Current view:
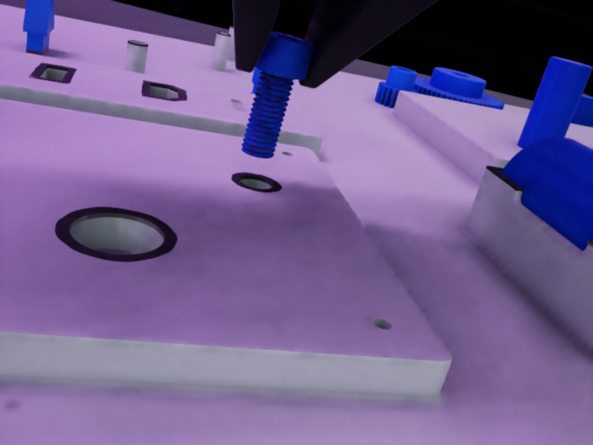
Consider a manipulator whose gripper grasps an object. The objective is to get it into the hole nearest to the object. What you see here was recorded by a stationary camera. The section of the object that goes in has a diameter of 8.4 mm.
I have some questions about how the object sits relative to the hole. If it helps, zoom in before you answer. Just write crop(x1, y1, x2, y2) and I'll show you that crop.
crop(150, 20, 380, 250)
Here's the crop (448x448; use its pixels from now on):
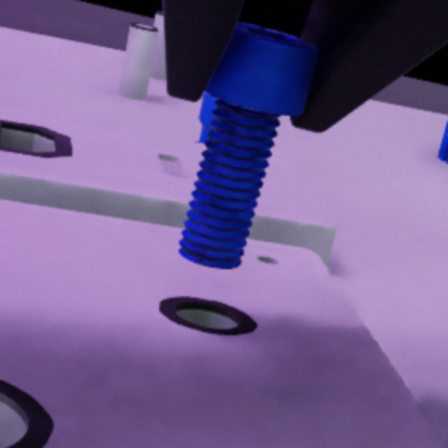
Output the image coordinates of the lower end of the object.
(209, 257)
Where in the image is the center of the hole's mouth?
(207, 315)
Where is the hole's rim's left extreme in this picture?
(174, 308)
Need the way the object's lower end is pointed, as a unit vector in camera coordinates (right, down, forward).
[-0.25, 0.90, 0.37]
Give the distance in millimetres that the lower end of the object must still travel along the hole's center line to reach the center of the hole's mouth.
8.5 mm
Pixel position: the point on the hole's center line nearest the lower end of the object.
(220, 253)
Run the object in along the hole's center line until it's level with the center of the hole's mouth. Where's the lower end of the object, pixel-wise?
(196, 320)
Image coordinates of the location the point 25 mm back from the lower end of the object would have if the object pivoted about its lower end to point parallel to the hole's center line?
(250, 58)
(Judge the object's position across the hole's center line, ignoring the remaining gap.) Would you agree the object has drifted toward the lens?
Yes
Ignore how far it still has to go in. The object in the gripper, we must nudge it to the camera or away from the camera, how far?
Away from the camera, 2.6 mm.
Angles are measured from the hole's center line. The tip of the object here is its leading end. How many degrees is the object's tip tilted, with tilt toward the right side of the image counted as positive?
-2°
